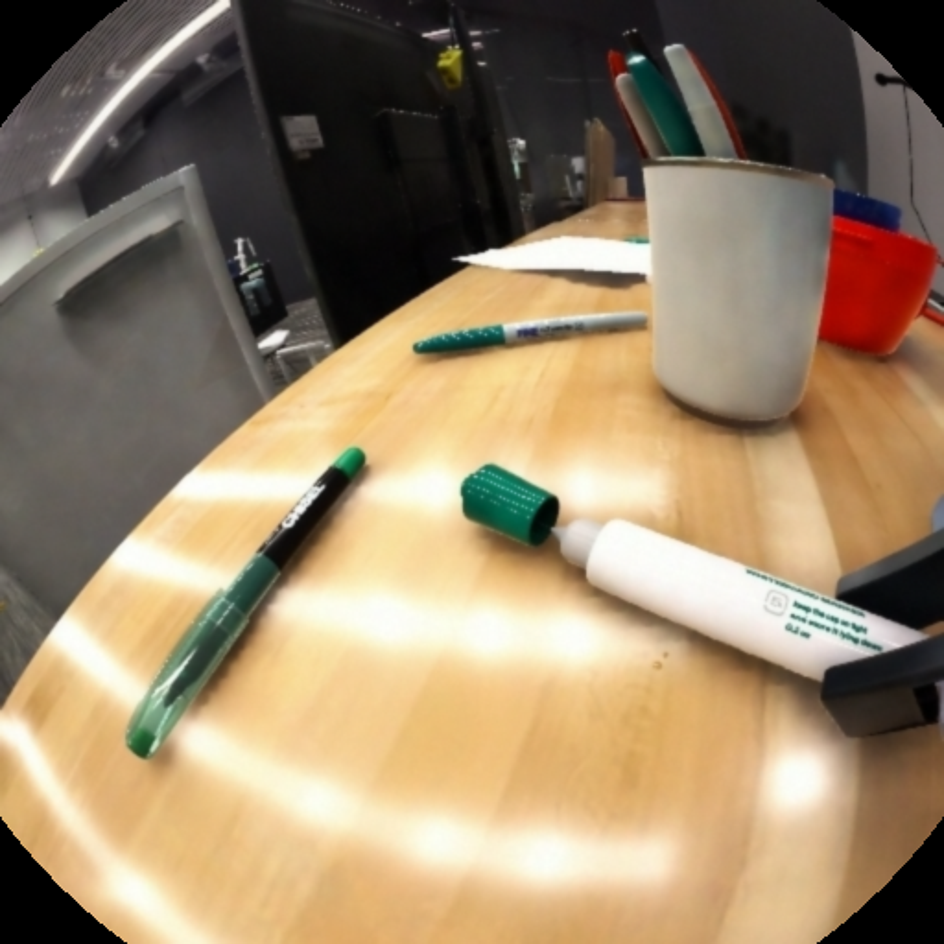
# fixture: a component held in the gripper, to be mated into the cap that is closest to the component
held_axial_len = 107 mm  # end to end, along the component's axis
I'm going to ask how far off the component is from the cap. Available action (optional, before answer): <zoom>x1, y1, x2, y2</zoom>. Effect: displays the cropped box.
<zoom>480, 430, 700, 650</zoom>
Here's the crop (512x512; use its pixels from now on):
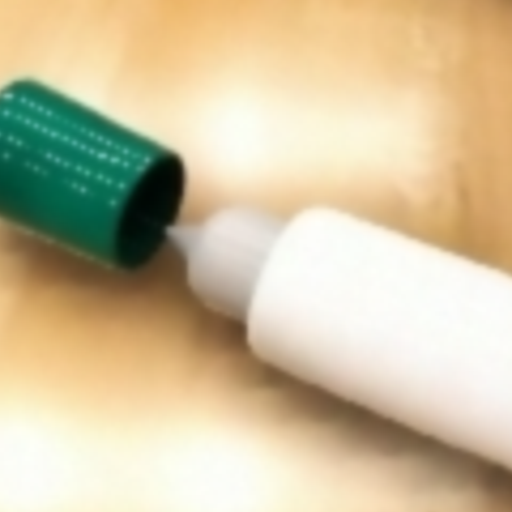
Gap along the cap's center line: 2.1 mm
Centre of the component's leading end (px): (167, 230)
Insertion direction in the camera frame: [-0.73, -0.32, 0.60]
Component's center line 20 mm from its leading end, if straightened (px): (321, 302)

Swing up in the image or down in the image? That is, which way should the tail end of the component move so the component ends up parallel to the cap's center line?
Down

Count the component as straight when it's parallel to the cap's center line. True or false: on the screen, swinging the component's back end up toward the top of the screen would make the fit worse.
True

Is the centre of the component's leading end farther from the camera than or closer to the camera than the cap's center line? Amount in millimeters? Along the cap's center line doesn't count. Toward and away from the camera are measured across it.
1.4 mm farther
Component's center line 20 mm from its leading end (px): (323, 295)
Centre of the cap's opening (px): (151, 213)
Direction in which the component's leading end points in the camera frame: [-0.73, -0.28, 0.62]
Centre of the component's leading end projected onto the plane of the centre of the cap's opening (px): (152, 223)

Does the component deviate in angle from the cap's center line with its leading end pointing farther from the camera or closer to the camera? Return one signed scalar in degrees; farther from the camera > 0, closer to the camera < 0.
+2
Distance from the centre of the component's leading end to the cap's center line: 1.8 mm
